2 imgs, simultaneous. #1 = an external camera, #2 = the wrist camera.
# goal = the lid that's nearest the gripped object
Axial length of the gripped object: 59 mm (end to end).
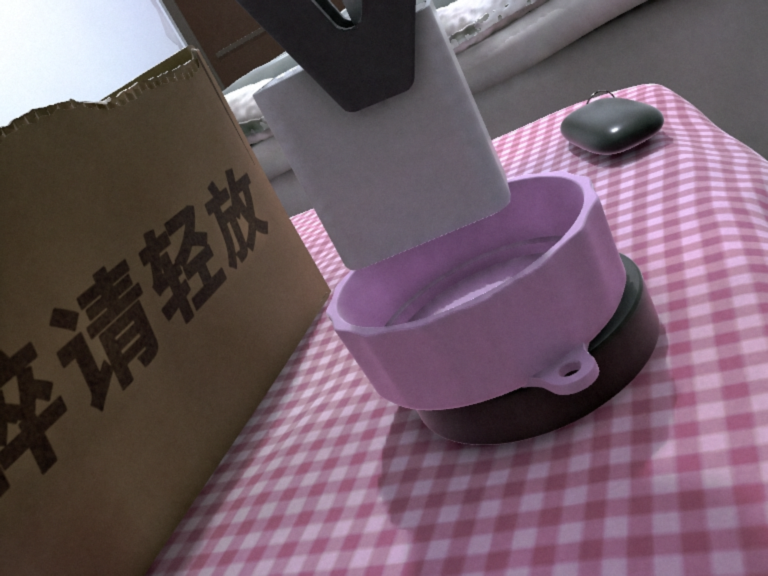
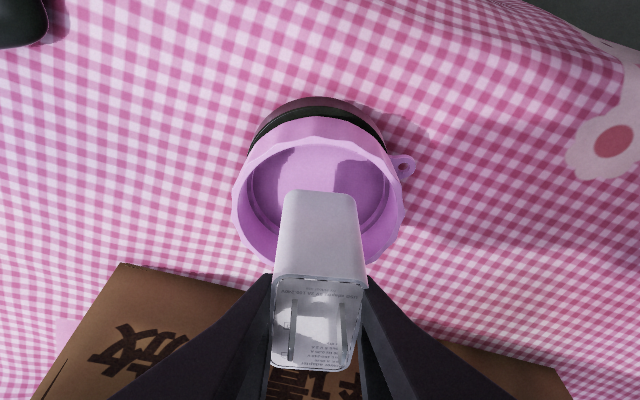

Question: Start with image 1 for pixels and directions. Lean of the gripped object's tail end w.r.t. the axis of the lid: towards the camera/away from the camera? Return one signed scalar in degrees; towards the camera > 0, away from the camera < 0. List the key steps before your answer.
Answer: If it were straight, the gripped object would be seen about 72° from end-on
It's seen about 72° from end-on
Its tail end leans 72 - 72 = 0°
Answer: 0
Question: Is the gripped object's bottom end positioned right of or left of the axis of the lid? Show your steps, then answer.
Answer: Leading end at (428, 223), lid at (454, 246)
Gap along the axis ≈ 7.7 mm
Pushed straight in, it lands at (442, 251)
Its miss has a component of 12.3 px left
Scale that way ≈ 4.26 px/mm
Offset = 12.3 / 4.26 = 2.9 mm
Answer: left
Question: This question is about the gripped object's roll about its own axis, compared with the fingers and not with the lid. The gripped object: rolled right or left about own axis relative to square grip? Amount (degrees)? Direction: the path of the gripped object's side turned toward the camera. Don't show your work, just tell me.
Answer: 6 deg left
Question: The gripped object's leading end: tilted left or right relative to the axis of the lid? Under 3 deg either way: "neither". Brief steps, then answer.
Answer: Leading end at (428, 223)
50 mm back along its center line: (329, 16)
If it were straight, that would be at (325, 19)
The difference has a component of 4.8 px right
At about 4.84 px/mm, that's 4.8 / 4.84 = 1.0 mm
Its tail end leans asin(1.0 / 50) = 1° that way, so its leading end points left
Answer: neither
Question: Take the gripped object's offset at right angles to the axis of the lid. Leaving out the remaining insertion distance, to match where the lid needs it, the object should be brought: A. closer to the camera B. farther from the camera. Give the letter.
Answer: A
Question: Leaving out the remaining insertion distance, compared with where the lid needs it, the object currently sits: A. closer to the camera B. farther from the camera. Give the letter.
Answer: B
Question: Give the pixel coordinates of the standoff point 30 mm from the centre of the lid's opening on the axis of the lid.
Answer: (397, 132)
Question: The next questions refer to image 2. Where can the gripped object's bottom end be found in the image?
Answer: (315, 234)
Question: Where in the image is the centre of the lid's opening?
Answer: (317, 216)
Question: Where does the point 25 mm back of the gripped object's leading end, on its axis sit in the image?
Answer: (314, 281)
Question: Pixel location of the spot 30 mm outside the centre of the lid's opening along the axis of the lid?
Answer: (316, 269)
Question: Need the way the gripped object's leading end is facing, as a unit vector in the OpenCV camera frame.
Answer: [0.00, -0.54, 0.84]
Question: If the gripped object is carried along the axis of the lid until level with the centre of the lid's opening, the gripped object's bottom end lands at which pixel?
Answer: (315, 222)
